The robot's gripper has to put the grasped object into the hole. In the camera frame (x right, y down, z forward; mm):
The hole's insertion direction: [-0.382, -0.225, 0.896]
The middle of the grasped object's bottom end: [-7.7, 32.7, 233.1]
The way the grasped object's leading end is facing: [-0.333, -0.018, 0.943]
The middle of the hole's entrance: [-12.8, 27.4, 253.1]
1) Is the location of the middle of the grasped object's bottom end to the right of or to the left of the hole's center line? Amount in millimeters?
3.2 mm left
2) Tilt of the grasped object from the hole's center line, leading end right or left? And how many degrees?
2° right
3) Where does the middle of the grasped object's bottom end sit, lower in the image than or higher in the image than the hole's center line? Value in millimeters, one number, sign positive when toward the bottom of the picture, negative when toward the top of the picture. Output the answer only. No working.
0.2
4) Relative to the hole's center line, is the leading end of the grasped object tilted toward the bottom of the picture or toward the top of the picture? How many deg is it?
12° down
